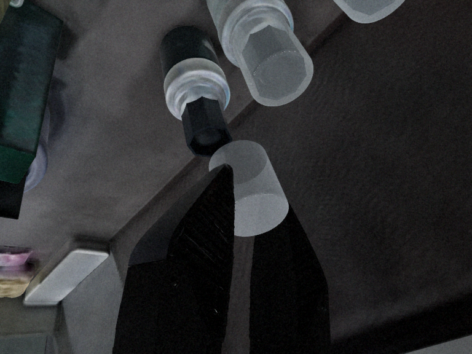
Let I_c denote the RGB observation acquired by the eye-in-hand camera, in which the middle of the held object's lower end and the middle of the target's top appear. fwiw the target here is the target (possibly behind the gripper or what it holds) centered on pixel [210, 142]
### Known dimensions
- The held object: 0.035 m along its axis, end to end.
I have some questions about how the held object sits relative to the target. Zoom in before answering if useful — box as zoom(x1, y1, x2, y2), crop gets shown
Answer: zoom(170, 110, 330, 270)
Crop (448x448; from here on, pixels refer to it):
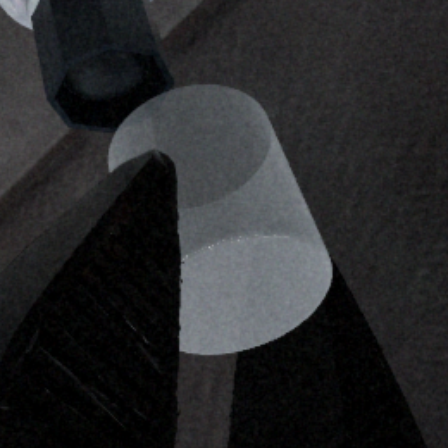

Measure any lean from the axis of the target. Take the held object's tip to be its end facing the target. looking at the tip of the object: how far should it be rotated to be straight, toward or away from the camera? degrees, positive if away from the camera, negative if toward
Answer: -8°

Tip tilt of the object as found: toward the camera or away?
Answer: As found, the tip is tilted 8° away from the camera.

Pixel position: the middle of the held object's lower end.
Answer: [190, 151]

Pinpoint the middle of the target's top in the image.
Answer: [111, 90]

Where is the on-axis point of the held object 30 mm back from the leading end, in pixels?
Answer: [231, 274]

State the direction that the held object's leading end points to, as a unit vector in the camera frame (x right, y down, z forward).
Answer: [-0.21, -0.70, 0.68]

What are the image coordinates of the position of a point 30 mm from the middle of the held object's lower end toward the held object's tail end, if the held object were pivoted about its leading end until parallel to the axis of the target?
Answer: [234, 288]

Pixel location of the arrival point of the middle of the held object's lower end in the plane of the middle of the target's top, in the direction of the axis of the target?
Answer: [167, 77]
